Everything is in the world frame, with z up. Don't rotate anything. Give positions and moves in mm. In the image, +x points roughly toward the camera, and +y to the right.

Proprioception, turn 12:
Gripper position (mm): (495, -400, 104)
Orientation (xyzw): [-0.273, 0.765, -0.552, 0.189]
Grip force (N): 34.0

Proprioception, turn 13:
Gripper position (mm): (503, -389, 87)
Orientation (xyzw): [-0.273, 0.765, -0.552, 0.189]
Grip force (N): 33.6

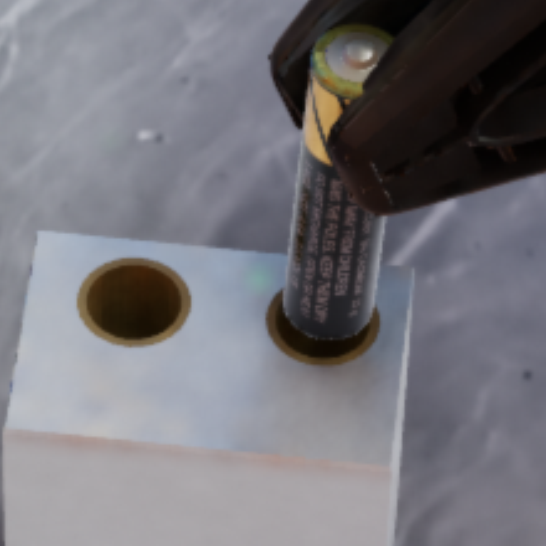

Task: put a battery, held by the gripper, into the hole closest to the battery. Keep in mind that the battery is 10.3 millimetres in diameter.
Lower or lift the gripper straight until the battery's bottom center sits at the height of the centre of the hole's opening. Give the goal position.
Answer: (503, -389, 85)
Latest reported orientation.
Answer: [-0.273, 0.765, -0.552, 0.189]
